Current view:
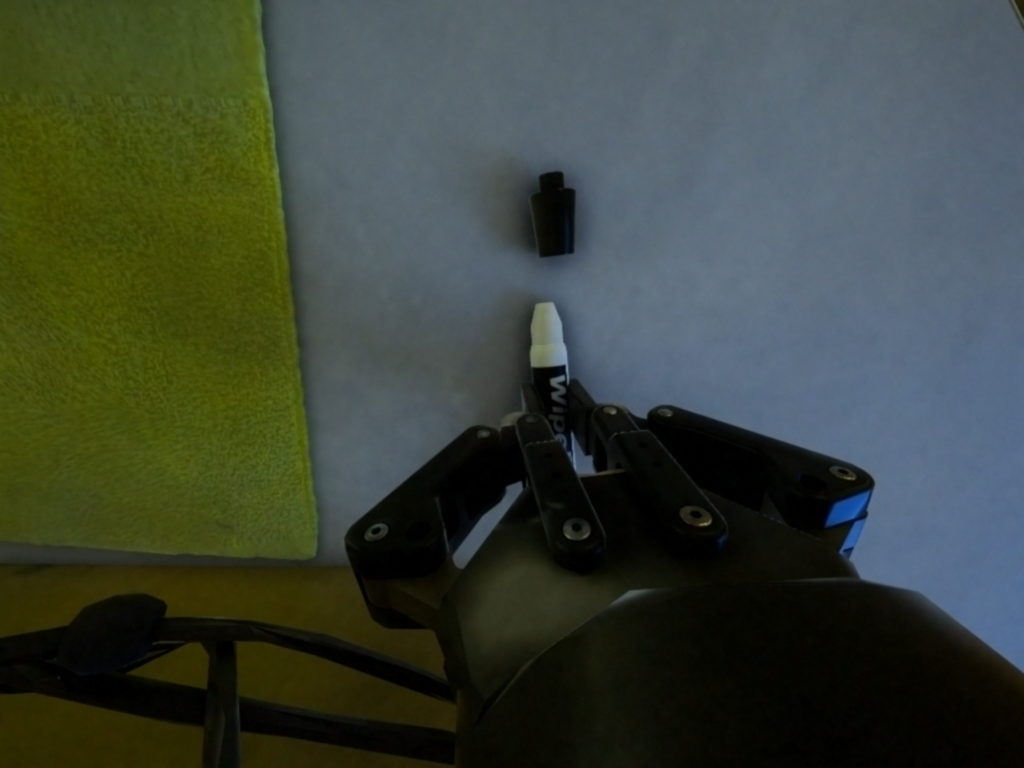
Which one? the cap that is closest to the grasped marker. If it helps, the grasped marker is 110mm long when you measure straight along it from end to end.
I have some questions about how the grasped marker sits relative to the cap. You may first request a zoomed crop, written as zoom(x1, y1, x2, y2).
zoom(420, 220, 630, 430)
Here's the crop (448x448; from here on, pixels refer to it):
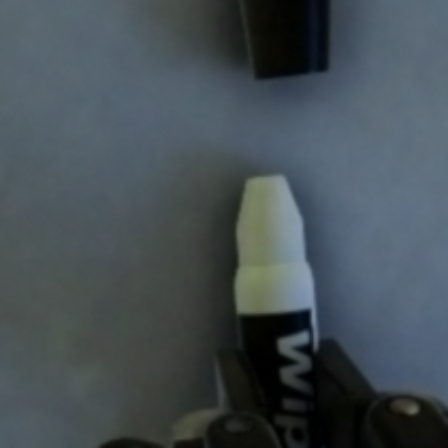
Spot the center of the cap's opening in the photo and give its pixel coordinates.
(291, 74)
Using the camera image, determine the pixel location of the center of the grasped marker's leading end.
(265, 178)
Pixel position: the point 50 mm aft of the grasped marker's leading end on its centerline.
(282, 403)
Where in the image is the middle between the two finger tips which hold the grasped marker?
(276, 380)
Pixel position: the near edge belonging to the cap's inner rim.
(292, 74)
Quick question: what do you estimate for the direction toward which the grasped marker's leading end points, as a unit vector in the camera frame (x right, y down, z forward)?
[-0.09, -0.99, -0.14]
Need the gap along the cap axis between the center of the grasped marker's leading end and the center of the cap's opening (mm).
20.3 mm
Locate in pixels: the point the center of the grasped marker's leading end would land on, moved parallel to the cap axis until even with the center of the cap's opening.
(257, 78)
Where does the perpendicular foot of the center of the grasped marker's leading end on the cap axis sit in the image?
(298, 176)
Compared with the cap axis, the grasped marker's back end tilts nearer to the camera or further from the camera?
Nearer
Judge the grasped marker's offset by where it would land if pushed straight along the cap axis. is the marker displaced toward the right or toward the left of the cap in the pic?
toward the left
